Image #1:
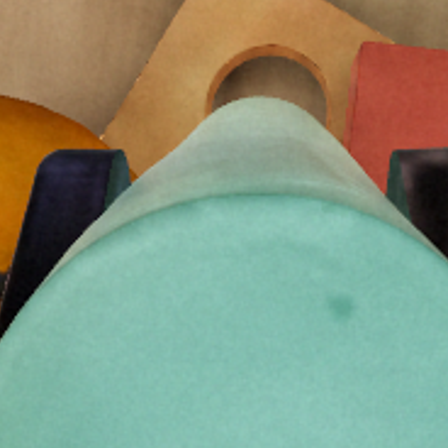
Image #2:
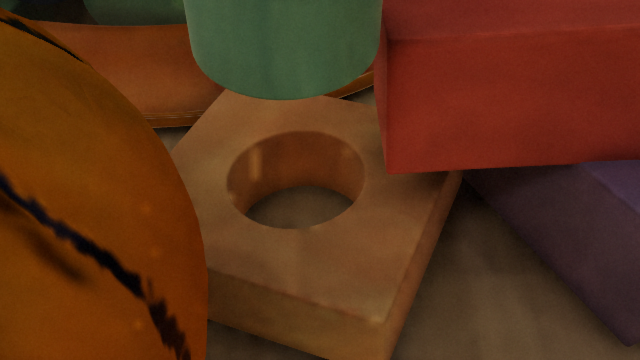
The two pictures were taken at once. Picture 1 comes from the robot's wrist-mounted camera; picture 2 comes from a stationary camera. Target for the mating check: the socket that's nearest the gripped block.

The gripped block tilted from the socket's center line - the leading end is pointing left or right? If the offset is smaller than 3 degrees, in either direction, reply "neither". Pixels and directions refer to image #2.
neither

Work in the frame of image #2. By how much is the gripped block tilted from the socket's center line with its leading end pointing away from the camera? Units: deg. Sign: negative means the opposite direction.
+7

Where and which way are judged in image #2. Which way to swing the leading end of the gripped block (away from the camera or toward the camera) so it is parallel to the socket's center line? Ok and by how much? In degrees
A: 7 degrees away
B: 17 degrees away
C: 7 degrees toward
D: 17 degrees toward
C

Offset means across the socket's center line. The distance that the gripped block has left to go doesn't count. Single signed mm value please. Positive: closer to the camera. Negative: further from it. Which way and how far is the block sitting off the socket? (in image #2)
19

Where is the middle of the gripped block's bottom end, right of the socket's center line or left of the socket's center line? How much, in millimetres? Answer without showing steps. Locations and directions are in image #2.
0 mm

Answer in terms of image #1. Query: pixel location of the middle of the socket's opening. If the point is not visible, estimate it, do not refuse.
(268, 111)

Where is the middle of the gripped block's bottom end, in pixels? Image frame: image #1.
(260, 175)

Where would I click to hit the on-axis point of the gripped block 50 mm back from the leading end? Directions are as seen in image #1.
(259, 209)

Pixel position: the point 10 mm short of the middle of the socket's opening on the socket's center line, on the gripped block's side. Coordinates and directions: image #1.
(268, 108)

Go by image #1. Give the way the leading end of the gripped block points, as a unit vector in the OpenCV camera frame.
[-0.04, -0.01, 1.00]

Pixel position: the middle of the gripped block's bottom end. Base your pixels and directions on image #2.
(285, 41)

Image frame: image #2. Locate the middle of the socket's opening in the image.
(297, 176)

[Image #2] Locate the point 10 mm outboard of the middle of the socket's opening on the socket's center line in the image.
(294, 147)

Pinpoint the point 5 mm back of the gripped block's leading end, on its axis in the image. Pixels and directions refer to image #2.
(284, 20)

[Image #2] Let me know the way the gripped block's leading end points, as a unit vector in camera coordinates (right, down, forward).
[0.01, 0.67, 0.74]

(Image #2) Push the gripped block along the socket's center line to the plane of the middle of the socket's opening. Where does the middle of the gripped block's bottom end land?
(303, 225)

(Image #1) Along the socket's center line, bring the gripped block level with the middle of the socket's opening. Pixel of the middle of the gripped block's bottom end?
(266, 175)

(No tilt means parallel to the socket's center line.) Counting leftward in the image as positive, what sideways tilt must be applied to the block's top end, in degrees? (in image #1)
2°

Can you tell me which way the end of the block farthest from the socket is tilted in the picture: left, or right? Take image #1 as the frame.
Right

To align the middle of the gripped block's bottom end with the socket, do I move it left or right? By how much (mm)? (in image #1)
right, 1 mm

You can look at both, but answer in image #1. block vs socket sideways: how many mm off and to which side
1 mm, left
